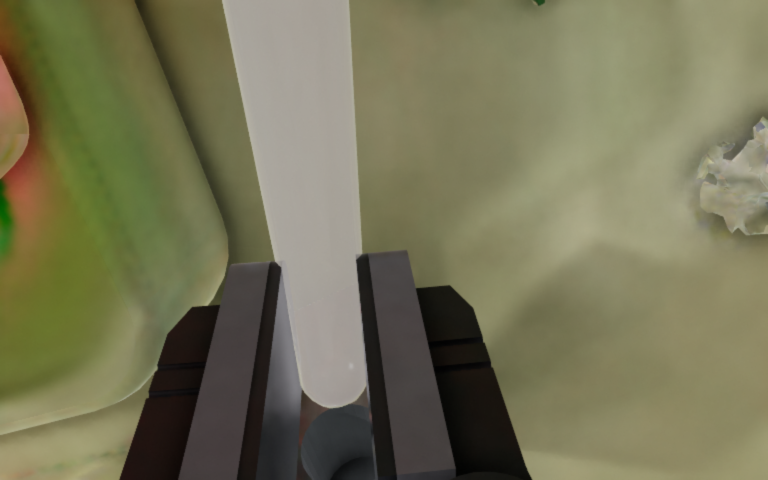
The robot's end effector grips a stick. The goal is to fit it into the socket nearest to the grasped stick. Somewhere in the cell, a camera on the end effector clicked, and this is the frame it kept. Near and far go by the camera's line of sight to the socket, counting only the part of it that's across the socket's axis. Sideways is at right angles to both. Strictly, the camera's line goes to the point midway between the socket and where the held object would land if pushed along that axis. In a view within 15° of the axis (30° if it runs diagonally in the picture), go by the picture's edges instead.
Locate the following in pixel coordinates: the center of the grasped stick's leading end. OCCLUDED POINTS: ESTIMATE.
(337, 398)

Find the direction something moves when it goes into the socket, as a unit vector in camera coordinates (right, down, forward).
[0.12, 0.66, 0.74]

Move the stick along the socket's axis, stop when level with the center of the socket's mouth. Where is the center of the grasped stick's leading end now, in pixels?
(345, 419)

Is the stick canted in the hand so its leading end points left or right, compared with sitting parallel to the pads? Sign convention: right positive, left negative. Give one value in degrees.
1

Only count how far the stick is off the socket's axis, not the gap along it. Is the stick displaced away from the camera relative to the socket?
Yes

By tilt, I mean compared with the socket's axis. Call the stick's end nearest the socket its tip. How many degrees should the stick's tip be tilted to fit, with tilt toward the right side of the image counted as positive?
10°

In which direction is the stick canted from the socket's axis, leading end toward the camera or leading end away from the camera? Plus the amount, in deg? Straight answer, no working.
Toward, 19°

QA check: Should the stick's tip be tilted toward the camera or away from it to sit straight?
The tip should be tilted 19° away from the camera.
